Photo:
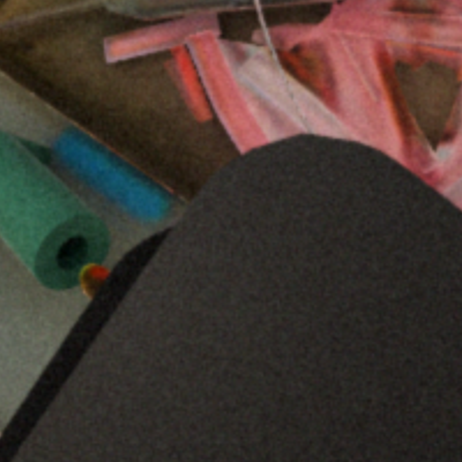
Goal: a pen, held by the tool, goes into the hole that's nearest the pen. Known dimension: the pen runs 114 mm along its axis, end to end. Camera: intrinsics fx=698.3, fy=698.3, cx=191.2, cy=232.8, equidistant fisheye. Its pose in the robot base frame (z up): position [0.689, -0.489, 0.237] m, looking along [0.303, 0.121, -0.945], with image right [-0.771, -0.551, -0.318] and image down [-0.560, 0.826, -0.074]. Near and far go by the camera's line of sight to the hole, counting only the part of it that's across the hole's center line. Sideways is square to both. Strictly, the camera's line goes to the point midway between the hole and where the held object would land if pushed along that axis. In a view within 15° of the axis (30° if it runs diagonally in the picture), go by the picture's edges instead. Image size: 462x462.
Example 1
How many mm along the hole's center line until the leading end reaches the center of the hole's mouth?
4 mm
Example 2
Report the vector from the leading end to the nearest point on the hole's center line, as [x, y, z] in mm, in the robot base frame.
[1.5, -2.1, 4.0]
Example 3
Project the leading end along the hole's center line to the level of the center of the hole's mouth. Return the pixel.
(80, 264)
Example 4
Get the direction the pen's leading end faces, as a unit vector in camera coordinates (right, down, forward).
[-0.61, -0.51, 0.60]
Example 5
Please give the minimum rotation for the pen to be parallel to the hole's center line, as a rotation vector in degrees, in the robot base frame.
[0, 1, 1]
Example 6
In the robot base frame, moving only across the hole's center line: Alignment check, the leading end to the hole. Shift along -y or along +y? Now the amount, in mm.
2 mm -y
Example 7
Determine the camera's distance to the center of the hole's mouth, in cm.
17.8 cm
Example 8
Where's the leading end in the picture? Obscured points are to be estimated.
(88, 272)
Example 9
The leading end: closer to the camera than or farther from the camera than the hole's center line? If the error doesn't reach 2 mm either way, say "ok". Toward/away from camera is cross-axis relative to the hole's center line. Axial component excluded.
farther
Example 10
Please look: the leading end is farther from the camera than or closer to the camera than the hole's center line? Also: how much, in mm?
5 mm farther
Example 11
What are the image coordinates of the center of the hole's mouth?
(73, 253)
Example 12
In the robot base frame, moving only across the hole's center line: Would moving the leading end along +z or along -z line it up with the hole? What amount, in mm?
4 mm +z
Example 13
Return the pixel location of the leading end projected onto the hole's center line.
(81, 262)
